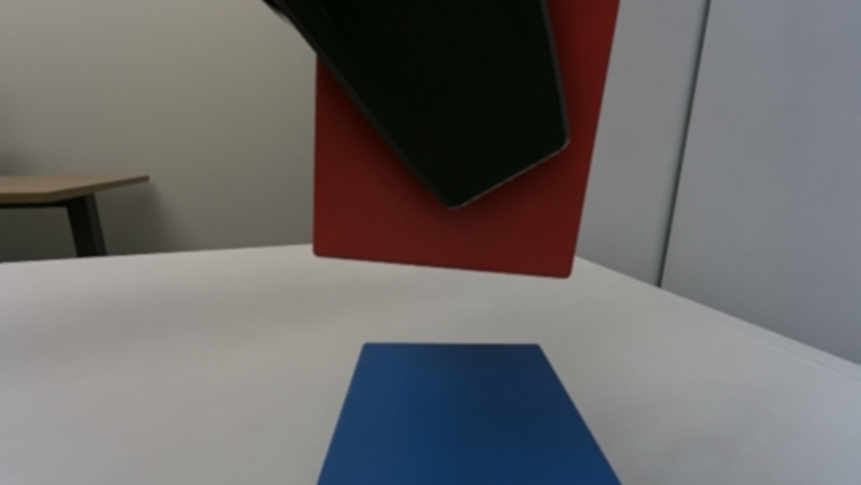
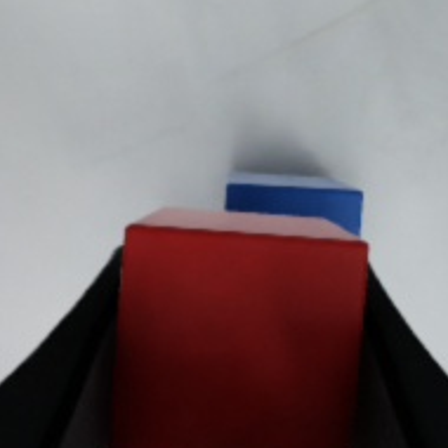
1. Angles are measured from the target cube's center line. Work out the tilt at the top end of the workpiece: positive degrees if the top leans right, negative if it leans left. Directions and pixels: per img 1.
+4.1°
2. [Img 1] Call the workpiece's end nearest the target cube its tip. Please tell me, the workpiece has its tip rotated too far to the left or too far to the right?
Too far to the left.
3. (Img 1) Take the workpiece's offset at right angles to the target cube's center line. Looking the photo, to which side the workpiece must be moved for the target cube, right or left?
Right
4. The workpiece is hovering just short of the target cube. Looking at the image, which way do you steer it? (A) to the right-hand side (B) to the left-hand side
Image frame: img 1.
A
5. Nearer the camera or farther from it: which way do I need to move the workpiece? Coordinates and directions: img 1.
Nearer the camera.
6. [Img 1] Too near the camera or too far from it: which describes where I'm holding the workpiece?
Too far from it.
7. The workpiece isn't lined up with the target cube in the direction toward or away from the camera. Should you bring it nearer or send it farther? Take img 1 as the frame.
Nearer
